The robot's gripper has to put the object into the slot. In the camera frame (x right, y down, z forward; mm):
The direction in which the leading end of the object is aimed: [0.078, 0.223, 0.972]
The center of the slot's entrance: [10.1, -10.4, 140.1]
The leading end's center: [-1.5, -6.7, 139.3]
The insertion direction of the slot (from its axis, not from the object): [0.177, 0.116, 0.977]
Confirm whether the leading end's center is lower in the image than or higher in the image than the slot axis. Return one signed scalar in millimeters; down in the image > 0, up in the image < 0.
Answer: +4

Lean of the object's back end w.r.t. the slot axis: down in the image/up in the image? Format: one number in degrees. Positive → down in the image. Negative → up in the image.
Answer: -6

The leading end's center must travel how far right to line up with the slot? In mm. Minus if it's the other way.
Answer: +11

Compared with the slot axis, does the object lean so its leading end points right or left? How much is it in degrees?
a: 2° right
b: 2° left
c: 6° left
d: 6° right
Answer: c
